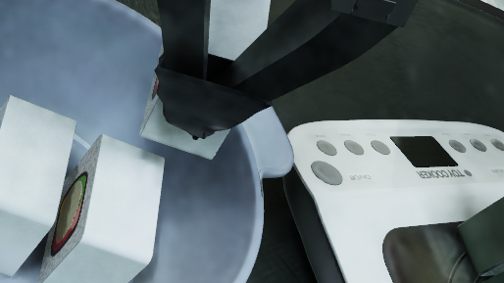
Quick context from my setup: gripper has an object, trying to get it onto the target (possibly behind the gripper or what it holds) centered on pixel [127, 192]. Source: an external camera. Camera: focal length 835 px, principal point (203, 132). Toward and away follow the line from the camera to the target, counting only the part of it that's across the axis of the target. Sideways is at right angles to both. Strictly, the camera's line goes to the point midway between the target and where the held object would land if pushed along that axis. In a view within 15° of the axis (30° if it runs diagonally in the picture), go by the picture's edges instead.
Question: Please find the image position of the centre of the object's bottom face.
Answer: (137, 124)

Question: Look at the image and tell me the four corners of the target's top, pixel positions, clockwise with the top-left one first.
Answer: (102, 131), (166, 155), (154, 257), (83, 234)

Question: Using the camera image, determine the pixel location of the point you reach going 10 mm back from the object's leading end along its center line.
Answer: (146, 104)

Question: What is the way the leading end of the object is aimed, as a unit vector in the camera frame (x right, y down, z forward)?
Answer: [-0.33, 0.57, 0.75]

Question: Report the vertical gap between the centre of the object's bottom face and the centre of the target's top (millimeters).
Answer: 3.6 mm

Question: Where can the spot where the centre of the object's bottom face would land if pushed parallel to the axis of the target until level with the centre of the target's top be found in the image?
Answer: (132, 130)

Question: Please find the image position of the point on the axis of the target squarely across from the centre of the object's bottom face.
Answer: (132, 186)

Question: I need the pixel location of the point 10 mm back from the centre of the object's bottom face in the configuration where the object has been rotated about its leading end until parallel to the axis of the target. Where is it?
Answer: (151, 106)

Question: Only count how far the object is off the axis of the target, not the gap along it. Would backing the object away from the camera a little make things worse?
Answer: Yes

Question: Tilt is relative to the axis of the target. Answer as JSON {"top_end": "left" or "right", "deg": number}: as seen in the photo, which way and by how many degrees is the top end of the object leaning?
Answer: {"top_end": "left", "deg": 9}

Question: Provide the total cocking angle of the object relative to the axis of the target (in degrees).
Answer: 10°

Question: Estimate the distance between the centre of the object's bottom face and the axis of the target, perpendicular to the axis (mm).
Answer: 22.5 mm
